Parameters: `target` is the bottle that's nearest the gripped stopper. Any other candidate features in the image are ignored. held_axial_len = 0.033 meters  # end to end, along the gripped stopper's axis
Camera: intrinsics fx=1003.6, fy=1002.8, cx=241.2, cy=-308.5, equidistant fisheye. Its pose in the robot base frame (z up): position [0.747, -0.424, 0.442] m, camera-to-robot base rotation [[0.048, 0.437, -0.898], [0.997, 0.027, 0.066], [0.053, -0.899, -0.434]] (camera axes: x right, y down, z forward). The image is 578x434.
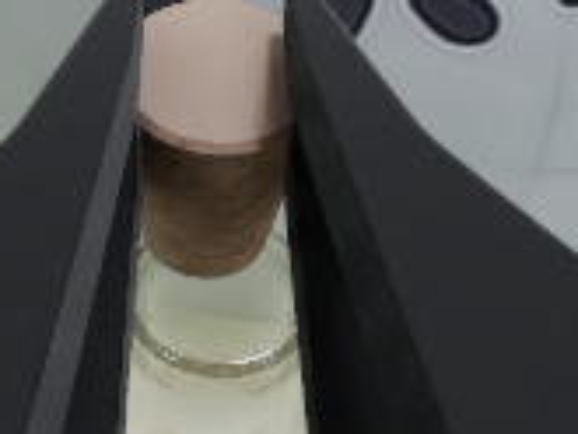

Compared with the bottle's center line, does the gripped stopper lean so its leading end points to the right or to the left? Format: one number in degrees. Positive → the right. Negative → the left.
-1
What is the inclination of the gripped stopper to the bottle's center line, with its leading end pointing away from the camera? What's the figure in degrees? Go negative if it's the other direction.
1
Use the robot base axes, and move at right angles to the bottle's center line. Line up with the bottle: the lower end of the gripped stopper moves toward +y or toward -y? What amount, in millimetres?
3 mm +y
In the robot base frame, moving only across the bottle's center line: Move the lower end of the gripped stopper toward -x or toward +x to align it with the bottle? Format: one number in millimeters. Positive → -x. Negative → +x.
-2
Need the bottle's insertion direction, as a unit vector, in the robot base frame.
[0.00, 0.00, -1.00]
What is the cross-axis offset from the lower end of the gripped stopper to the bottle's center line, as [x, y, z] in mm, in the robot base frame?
[1.8, 2.6, 0.0]
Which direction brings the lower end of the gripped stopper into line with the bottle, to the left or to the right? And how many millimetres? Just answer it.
3 mm right
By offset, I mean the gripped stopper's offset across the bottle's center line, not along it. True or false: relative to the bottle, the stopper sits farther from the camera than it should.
True
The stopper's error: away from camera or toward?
Away from the camera.
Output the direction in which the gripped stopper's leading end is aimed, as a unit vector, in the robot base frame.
[-0.02, -0.02, -1.00]
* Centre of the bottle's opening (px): x=220, y=289
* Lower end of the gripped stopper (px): x=204, y=228
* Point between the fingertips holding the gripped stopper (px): x=213, y=27
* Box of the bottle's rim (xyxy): [141, 227, 299, 355]
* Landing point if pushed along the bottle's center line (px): x=201, y=278
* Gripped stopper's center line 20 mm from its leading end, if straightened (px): x=208, y=137
